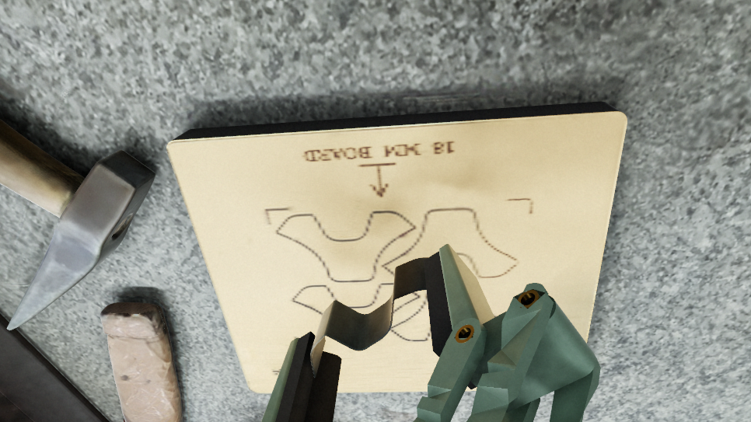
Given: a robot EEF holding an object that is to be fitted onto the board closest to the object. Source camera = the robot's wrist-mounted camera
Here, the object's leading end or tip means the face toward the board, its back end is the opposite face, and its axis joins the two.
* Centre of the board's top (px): (399, 282)
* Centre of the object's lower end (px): (373, 294)
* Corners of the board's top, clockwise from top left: (161, 140), (631, 109), (579, 390), (250, 394)
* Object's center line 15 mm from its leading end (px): (370, 316)
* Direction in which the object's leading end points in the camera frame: [0.05, -0.43, 0.90]
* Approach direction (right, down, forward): [0.05, -0.48, 0.87]
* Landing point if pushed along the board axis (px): (378, 256)

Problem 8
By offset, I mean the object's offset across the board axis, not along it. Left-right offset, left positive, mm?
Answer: 12.1 mm

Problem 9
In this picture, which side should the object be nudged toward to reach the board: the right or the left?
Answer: It should be nudged toward the right.

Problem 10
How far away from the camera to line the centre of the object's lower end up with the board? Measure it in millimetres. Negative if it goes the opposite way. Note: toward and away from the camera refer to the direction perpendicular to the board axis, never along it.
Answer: 15.1

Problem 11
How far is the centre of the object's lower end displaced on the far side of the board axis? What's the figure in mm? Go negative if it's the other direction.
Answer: -15.1

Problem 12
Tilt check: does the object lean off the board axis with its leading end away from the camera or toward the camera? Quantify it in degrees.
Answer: 3° away

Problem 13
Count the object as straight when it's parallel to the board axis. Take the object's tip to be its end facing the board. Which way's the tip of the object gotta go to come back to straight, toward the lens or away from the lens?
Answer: Toward
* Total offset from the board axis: 19.3 mm
